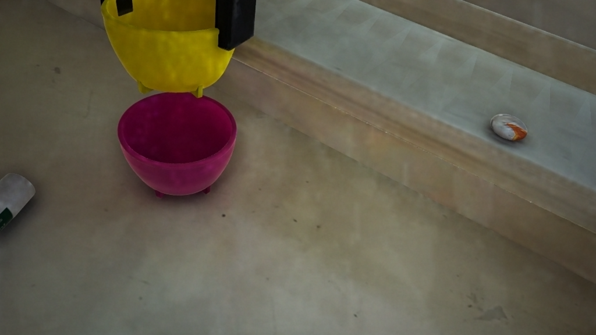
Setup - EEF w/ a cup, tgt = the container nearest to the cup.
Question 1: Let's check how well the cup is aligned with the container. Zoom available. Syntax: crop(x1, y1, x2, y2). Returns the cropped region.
crop(60, 0, 280, 220)
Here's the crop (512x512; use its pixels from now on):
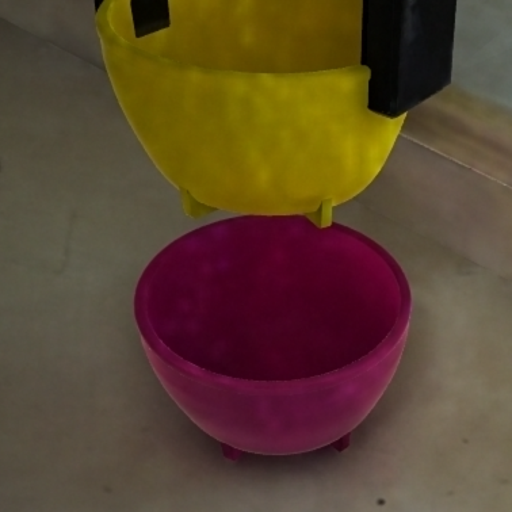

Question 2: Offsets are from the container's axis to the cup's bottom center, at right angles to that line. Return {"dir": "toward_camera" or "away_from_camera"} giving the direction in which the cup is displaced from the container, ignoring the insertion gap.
{"dir": "away_from_camera"}

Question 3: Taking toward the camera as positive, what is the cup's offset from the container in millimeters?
-9 mm

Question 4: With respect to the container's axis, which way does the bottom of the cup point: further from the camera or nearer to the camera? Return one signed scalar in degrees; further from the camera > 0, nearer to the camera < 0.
-7

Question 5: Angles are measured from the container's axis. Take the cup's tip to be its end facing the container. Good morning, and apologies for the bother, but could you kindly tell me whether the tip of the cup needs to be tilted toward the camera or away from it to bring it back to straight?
Away
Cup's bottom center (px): [273, 181]
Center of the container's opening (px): [276, 292]
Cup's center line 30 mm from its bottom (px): [265, 39]
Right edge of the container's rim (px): [400, 288]
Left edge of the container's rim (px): [144, 296]
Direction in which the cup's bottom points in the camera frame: [-0.12, 0.78, 0.61]
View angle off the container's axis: 49°
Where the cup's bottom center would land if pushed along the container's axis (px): [278, 267]
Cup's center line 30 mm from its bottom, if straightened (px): [265, 48]
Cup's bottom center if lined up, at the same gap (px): [271, 205]
